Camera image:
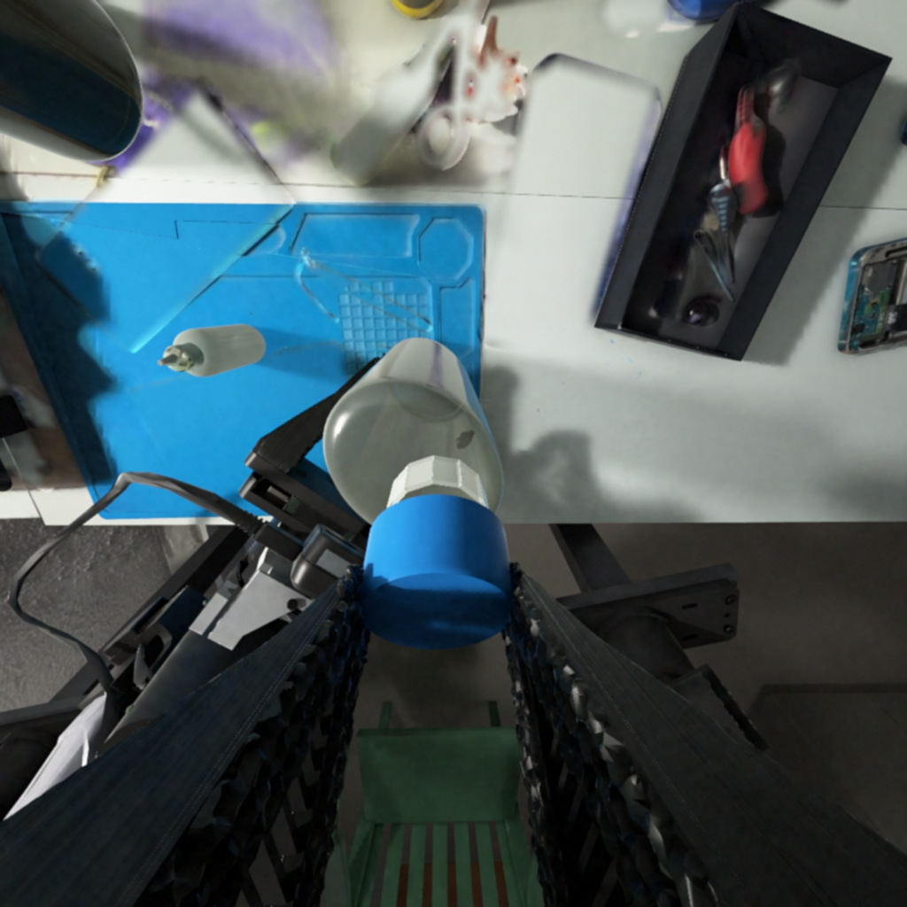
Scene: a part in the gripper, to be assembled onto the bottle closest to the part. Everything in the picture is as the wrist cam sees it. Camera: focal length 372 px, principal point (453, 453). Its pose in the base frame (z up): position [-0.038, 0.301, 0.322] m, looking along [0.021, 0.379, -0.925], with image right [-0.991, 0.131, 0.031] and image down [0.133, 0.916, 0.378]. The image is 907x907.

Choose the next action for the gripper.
Swing the part's tail end 17 deg nearer to the camera, pivoting on its leading end. Then guide it straight on.

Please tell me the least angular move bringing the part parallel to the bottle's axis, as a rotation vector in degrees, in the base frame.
[17, -3, 0]

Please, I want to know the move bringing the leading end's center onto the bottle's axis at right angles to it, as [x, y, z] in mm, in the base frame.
[0.1, 0.0, 0.0]

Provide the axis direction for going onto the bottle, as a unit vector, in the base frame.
[0.00, 0.00, -1.00]

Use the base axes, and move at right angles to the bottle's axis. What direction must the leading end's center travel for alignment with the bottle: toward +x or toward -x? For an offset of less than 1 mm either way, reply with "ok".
ok

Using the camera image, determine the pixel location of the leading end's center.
(438, 541)

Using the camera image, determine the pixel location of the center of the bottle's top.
(437, 528)

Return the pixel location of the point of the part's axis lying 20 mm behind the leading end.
(437, 610)

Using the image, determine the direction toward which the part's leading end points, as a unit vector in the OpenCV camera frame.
[-0.03, -0.64, 0.77]

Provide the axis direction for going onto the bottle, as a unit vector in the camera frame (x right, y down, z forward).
[-0.03, -0.38, 0.93]

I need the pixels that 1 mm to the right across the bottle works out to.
3.4

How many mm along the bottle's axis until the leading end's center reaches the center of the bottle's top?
6.6 mm

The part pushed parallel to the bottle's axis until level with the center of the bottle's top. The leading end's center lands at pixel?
(438, 528)
